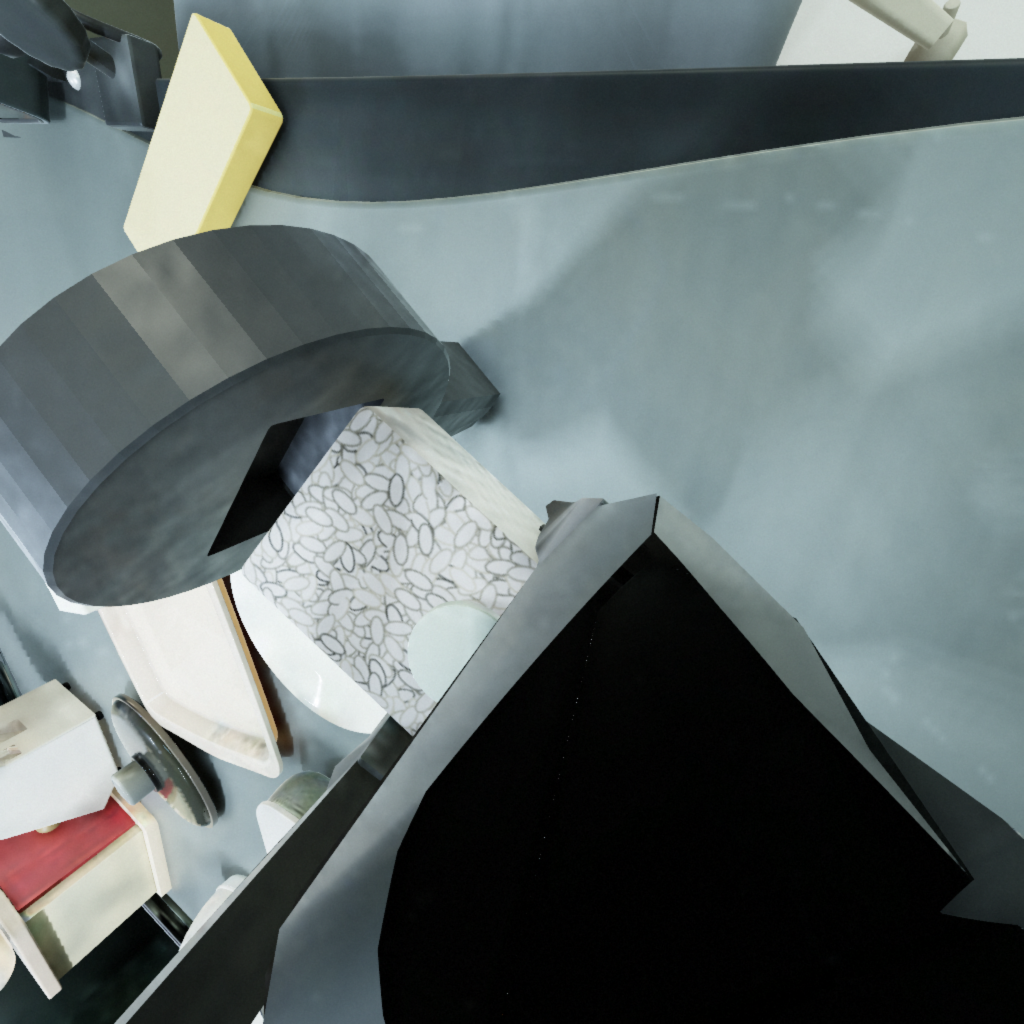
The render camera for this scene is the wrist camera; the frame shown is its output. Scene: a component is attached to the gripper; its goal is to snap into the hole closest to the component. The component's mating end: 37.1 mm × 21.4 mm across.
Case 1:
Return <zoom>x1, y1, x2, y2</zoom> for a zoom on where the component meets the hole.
<zoom>150, 300, 600, 750</zoom>
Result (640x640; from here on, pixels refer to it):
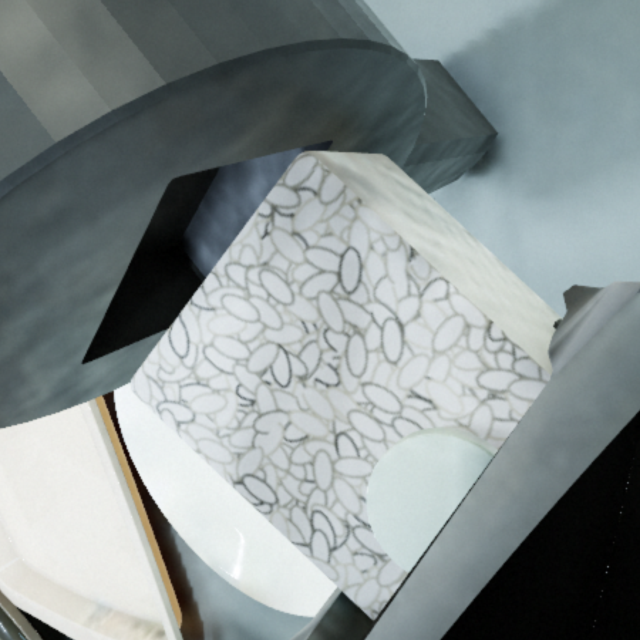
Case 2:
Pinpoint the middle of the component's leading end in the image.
x=259, y=261
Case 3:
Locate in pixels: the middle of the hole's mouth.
x=203, y=256
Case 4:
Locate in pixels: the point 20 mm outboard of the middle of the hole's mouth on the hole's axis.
x=301, y=381
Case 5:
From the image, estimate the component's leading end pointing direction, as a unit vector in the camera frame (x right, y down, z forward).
[-0.73, -0.68, 0.03]
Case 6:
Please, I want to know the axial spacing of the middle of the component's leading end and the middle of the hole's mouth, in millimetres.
4.7 mm
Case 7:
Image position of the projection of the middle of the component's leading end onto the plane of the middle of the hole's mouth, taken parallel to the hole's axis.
x=236, y=231
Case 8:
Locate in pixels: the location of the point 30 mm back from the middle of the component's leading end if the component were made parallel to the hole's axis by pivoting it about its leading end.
x=407, y=449
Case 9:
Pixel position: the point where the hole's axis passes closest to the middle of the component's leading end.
x=226, y=285
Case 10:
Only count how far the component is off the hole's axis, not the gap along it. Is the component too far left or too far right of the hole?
right
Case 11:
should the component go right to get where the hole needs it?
no
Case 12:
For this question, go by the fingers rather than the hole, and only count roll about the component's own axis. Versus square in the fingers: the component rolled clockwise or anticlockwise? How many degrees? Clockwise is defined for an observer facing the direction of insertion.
Clockwise, 6 degrees
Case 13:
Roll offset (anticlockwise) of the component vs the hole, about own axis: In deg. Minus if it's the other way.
-22
